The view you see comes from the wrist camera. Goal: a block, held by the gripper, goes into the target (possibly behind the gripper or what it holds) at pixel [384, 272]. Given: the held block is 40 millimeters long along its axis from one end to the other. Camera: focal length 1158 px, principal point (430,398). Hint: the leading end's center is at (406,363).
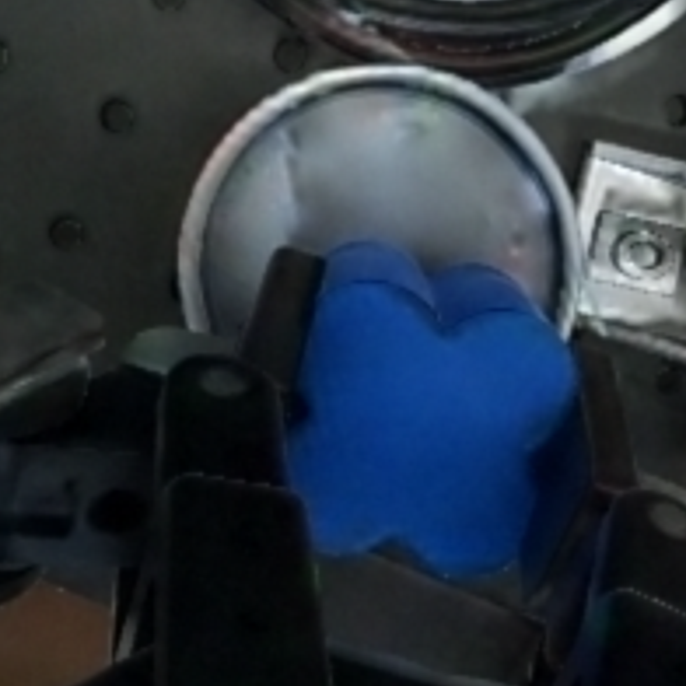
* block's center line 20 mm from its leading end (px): (412,395)
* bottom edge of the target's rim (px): (386,445)
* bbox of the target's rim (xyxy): [202, 85, 561, 444]
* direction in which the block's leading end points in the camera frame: [-0.06, -0.26, 0.96]
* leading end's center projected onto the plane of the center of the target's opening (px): (405,361)
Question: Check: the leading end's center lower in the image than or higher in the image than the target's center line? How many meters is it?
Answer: 0.0146 m lower
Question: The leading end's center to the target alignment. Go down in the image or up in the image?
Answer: up
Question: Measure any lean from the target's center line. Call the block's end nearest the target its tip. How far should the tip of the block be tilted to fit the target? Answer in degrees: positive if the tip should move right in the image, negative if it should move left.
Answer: -3°
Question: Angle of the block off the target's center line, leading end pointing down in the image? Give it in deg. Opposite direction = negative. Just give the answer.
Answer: -1
